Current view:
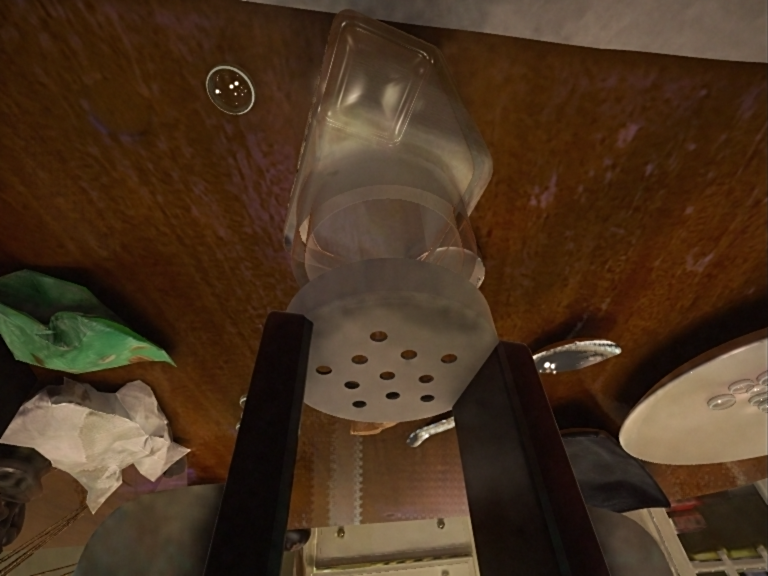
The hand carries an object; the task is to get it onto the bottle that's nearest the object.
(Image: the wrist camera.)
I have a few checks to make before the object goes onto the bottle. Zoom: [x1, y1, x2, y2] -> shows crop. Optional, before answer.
[210, 110, 560, 460]
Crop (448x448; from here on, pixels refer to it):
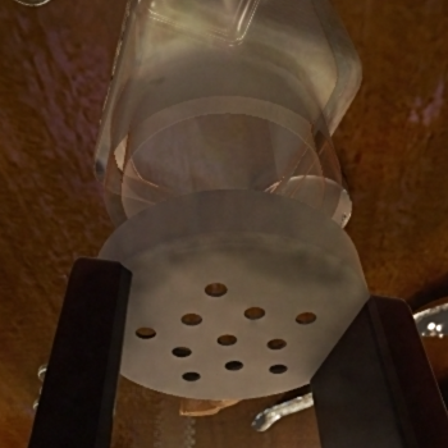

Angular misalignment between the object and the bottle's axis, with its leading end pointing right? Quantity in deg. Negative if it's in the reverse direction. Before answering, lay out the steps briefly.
Leading end at (227, 287)
10 mm back along its center line: (229, 343)
If it were straight, that would be at (230, 343)
The difference has a component of 0.8 px left
At about 7.12 px/mm, that's 0.8 / 7.12 = 0.1 mm
Its rear end leans asin(0.1 / 10) = 1° that way, so its leading end points right
Final answer: +1

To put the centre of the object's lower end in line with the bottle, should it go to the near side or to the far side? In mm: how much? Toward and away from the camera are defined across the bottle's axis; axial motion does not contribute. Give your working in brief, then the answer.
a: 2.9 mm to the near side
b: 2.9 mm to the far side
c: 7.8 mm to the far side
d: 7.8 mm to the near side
Leading end at (227, 287), bottle at (223, 200)
Gap along the axis ≈ 11.4 mm
Pushed straight on, it lands at (224, 234)
Its miss has a component of 34.0 px to the far side
Scale that way ≈ 4.36 px/mm
Offset = 34.0 / 4.36 = 7.8 mm
Final answer: d

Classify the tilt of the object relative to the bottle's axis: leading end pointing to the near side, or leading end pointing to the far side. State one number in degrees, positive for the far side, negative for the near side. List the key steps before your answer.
If it were straight, the object would be seen about 52° from end-on
It's seen about 52° from end-on
Its rear end leans 52 - 52 = 0°
Final answer: 0

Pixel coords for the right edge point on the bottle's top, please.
(342, 192)

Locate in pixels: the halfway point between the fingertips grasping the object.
(230, 312)

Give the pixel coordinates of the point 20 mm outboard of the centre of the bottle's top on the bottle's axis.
(229, 302)
